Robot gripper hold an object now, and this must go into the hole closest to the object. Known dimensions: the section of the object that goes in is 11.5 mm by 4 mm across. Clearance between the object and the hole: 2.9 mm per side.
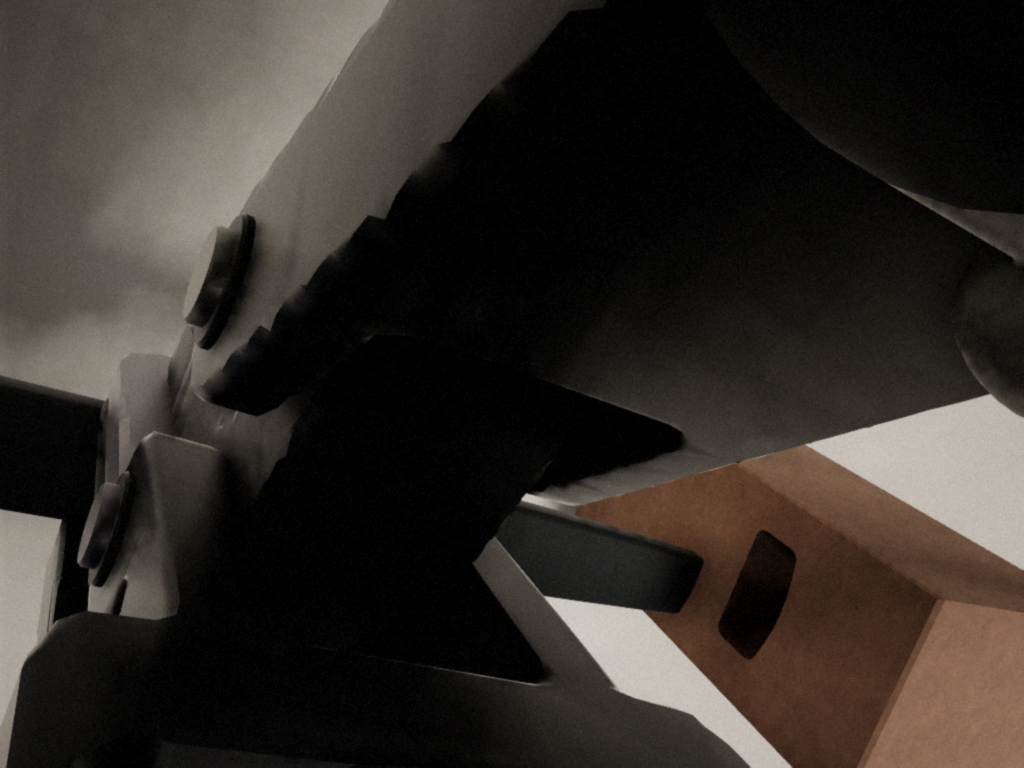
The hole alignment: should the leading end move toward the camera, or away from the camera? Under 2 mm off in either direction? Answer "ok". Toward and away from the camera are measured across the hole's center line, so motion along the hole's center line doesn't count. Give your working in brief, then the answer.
Leading end at (690, 584), hole at (758, 596)
Gap along the axis ≈ 4.3 mm
Pushed straight in, it lands at (712, 587)
Its miss has a component of 46.0 px away from the camera
Scale that way ≈ 4.81 px/mm
Offset = 46.0 / 4.81 = 9.6 mm
Final answer: Toward
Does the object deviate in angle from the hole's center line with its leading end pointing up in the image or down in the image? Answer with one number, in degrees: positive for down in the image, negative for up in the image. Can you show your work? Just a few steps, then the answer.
Leading end at (690, 584)
50 mm back along its center line: (393, 521)
If it were straight, that would be at (377, 538)
The difference has a component of 18.9 px up in the image
At about 8.31 px/mm, that's 18.9 / 8.31 = 2.3 mm
Its rear end leans asin(2.3 / 50) = 3° that way, so its leading end points down in the image
Final answer: 3
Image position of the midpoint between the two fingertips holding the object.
(190, 478)
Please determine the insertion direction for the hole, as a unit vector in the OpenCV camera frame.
[0.86, 0.21, 0.46]
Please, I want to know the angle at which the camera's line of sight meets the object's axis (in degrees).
46 degrees
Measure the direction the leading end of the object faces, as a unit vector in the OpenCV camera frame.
[0.82, 0.26, 0.52]
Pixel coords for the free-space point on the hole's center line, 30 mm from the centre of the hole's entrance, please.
(583, 570)
